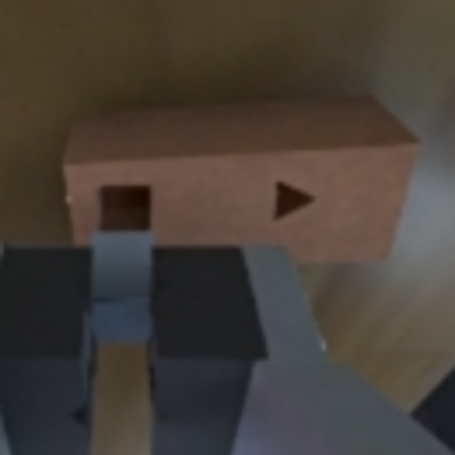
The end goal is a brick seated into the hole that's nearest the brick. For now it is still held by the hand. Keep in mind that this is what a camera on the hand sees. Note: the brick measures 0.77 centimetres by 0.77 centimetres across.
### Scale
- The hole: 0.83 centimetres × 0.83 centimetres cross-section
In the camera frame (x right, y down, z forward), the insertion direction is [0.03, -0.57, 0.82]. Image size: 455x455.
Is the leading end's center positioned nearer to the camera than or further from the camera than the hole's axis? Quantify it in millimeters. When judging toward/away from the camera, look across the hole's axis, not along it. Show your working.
Leading end at (123,254), hole at (123,209)
Gap along the axis ≈ 14.8 mm
Pushed straight in, it lands at (124,195)
Its miss has a component of 13.8 px nearer to the camera
Scale that way ≈ 5.54 px/mm
Offset = 13.8 / 5.54 = 2.5 mm
Answer: nearer, 2.5 mm

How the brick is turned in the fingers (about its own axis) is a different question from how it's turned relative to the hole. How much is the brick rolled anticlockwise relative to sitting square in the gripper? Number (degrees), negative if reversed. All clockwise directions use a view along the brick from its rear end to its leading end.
1

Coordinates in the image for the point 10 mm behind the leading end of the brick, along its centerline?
(122,313)

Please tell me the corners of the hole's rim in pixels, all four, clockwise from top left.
(94,187), (149,184), (151,230), (99,232)

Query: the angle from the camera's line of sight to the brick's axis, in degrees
42°

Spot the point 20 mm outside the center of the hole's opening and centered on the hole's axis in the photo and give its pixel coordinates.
(121,296)

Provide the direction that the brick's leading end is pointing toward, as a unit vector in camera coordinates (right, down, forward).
[0.03, -0.63, 0.77]

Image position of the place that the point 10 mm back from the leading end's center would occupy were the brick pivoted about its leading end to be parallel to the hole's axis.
(122,308)

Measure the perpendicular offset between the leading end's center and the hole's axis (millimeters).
2.5 mm
